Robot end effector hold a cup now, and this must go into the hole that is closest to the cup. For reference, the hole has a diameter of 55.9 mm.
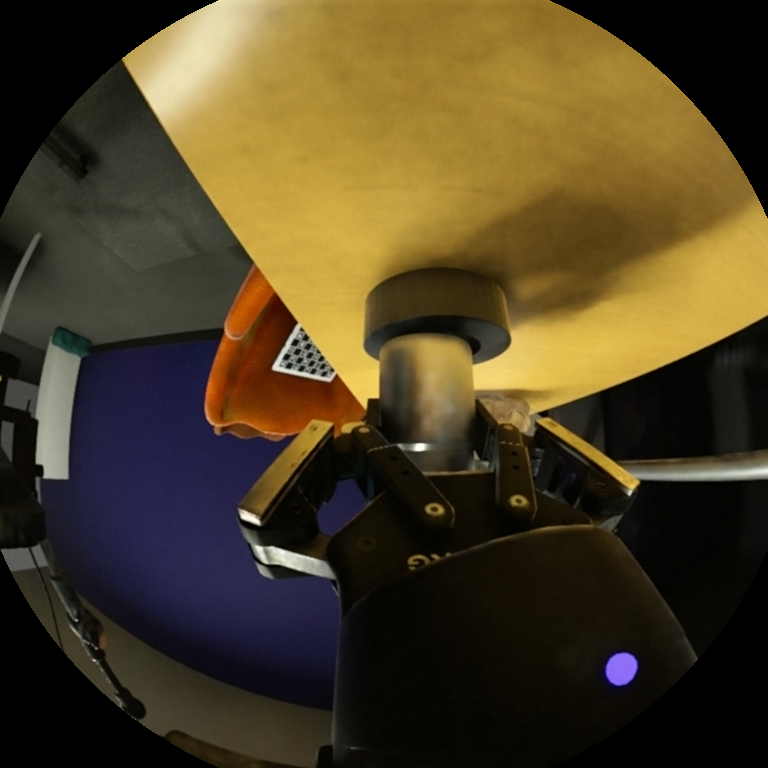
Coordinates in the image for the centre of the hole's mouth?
(437, 349)
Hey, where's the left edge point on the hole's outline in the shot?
(394, 351)
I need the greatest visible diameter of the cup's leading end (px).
83 px
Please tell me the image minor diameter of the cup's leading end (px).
23 px
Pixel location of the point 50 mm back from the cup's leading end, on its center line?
(427, 431)
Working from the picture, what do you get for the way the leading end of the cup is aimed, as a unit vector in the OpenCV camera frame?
[0.00, -0.99, 0.14]
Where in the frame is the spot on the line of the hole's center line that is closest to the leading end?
(437, 353)
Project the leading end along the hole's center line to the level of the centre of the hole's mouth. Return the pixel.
(425, 340)
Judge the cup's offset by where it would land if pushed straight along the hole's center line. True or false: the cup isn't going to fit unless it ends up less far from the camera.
False
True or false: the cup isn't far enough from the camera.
True
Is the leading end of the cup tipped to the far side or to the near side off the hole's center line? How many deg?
near side, 5.0°
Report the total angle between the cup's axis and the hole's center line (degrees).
5.0°
